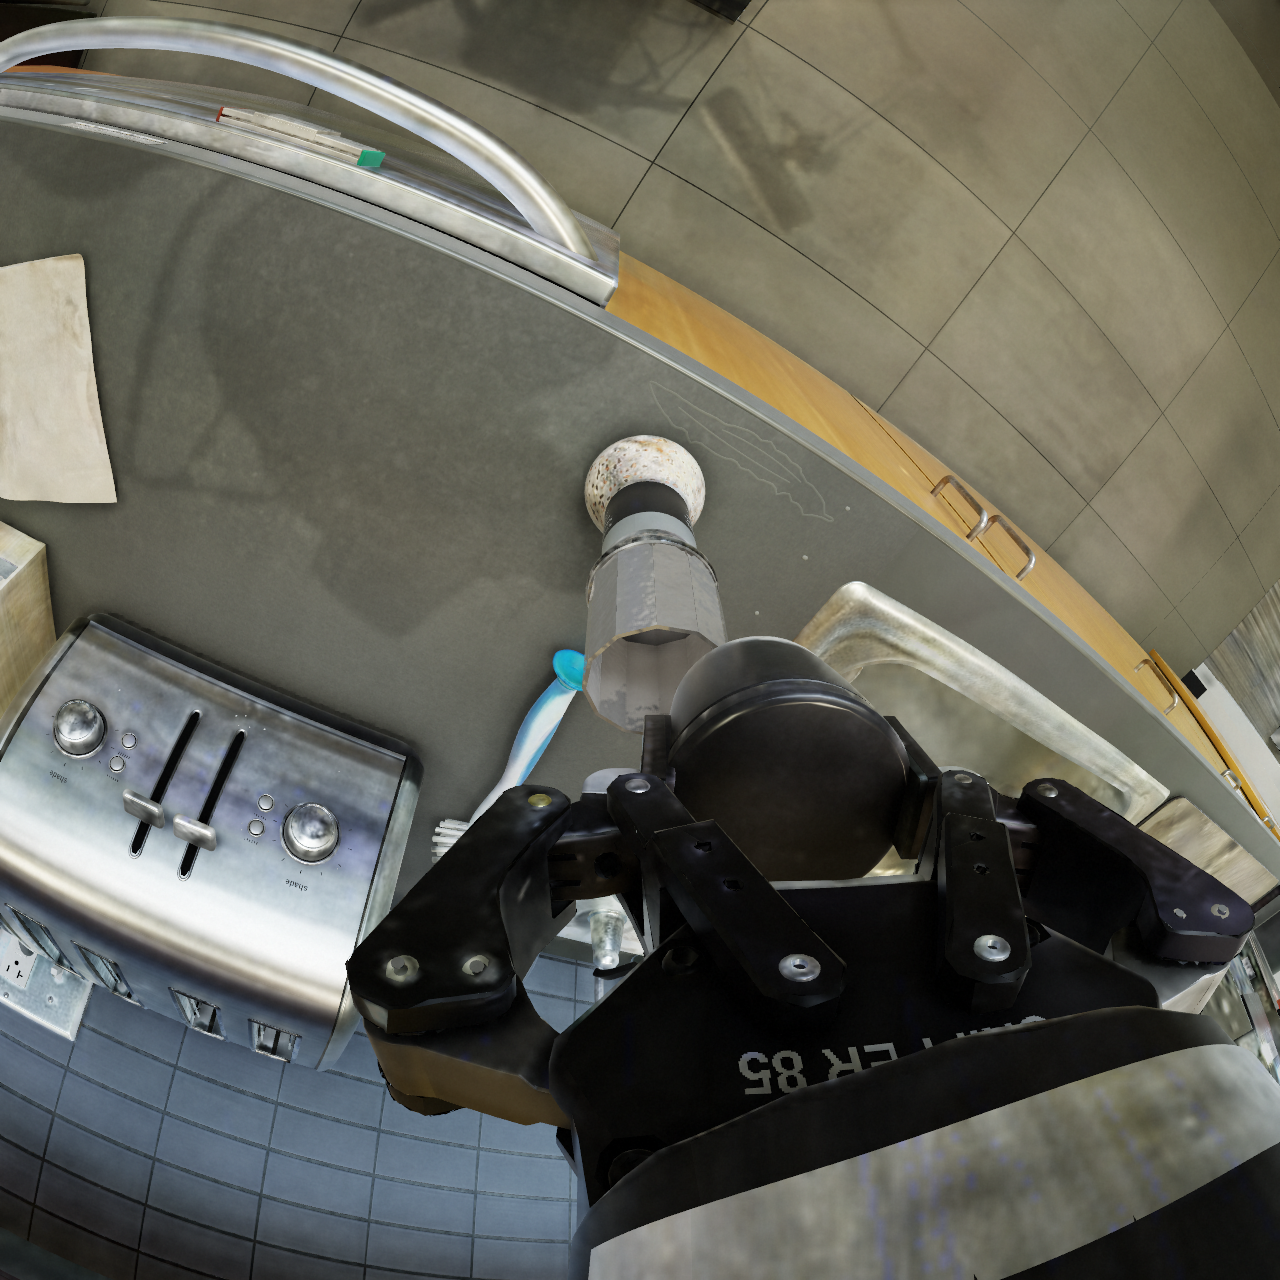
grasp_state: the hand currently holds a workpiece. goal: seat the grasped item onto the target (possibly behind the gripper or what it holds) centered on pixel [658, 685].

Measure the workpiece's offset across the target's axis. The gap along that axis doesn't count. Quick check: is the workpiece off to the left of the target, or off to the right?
It's off to the right.

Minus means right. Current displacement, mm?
-28.4 mm

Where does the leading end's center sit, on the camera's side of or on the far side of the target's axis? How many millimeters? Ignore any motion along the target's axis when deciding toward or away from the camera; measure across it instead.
Camera's side, 3.3 mm

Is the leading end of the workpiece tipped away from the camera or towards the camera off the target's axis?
Away

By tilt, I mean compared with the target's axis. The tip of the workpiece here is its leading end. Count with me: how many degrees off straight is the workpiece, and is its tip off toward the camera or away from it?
21 degrees, away from the camera.
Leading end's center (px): [756, 716]
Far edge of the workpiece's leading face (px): [762, 789]
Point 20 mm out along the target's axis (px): [661, 731]
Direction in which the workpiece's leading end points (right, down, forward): [0.03, -0.32, 0.95]
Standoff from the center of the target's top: 22.2 mm
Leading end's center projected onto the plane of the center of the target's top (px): [745, 666]
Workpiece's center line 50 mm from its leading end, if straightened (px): [784, 864]
